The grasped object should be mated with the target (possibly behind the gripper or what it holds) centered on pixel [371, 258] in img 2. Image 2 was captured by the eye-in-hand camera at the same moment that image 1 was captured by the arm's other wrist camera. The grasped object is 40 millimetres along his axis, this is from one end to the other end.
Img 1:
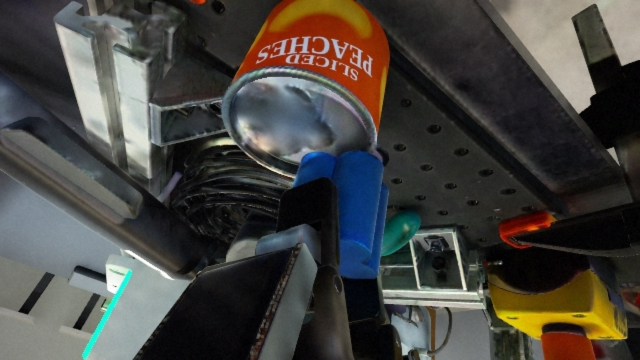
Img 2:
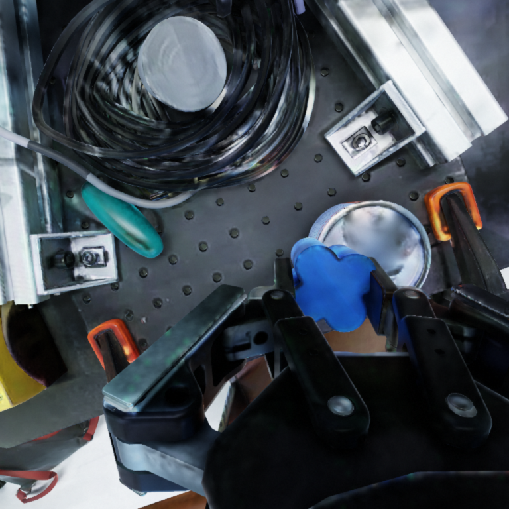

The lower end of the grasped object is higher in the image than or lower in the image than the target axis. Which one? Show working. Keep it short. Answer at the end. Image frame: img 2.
Leading end at (319, 272), target at (371, 258)
Gap along the axis ≈ 1.8 mm
Pushed straight in, it lands at (319, 272)
Its miss has a component of 14.4 px down in the image
Scale that way ≈ 1.74 px/mm
Offset = 14.4 / 1.74 = 8.3 mm
=> lower
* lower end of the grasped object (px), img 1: (345, 177)
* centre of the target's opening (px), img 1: (297, 134)
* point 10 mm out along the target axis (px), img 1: (291, 153)
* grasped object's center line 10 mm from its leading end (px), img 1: (341, 196)
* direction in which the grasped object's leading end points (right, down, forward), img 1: [0.22, -0.79, 0.57]
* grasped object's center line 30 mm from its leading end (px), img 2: (327, 284)
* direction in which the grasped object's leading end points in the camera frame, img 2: [0.05, -0.14, 0.99]
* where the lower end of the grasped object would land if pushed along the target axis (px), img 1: (346, 174)
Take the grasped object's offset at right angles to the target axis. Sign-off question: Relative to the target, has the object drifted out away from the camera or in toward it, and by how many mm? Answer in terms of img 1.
Out away from the camera, 17.8 mm
